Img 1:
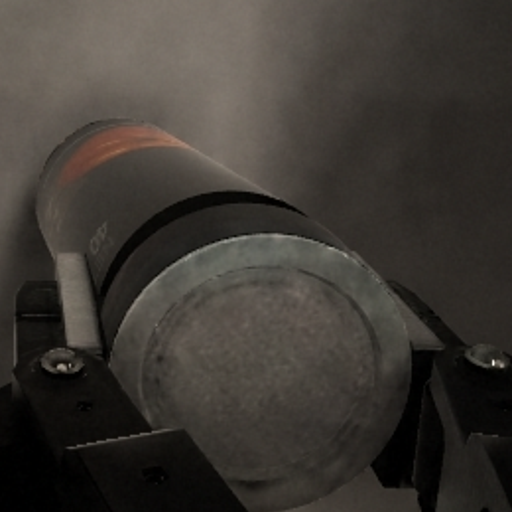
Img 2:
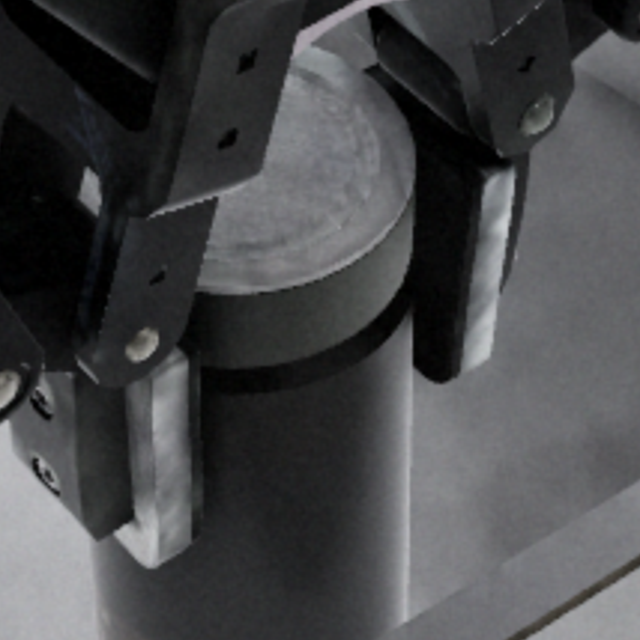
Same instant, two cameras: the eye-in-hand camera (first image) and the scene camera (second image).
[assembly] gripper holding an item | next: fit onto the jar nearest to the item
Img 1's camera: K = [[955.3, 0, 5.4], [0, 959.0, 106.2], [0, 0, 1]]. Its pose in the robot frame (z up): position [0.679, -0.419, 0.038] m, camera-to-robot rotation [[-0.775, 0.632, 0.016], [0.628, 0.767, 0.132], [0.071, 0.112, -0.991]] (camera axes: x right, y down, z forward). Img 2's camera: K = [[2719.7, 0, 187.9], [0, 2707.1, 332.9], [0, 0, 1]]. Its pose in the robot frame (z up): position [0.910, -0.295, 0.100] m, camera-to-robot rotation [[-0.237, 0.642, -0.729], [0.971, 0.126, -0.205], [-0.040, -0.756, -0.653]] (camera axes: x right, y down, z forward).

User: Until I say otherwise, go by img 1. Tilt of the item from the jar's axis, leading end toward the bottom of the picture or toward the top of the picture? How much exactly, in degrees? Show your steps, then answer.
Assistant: Leading end at (236, 336)
10 mm back along its center line: (255, 370)
If it were straight, that would be at (259, 362)
The difference has a component of 8.1 px toward the bottom of the picture
At about 7.18 px/mm, that's 8.1 / 7.18 = 1.1 mm
Its back end leans asin(1.1 / 10) = 6° that way, so its leading end points toward the top of the picture
Answer: 6° up

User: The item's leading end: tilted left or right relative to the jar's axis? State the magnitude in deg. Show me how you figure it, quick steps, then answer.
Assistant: Leading end at (236, 336)
10 mm back along its center line: (255, 370)
If it were straight, that would be at (259, 362)
The difference has a component of 4.3 px left
At about 7.27 px/mm, that's 4.3 / 7.27 = 0.6 mm
Its back end leans asin(0.6 / 10) = 3° that way, so its leading end points right
Answer: 3° right
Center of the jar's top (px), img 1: (226, 321)
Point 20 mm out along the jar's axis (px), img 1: (271, 372)
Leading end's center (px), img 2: (233, 235)
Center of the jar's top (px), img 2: (238, 277)
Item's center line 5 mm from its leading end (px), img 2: (233, 204)
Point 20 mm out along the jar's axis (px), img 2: (233, 139)
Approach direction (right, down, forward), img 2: [0.04, 0.76, 0.65]
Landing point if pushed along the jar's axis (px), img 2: (235, 279)
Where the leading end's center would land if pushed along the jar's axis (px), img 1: (223, 321)

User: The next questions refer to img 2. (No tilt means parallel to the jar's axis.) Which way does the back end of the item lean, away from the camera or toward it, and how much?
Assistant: Toward the camera, 7 degrees.

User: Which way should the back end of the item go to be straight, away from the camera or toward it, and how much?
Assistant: Away from the camera, 7 degrees.
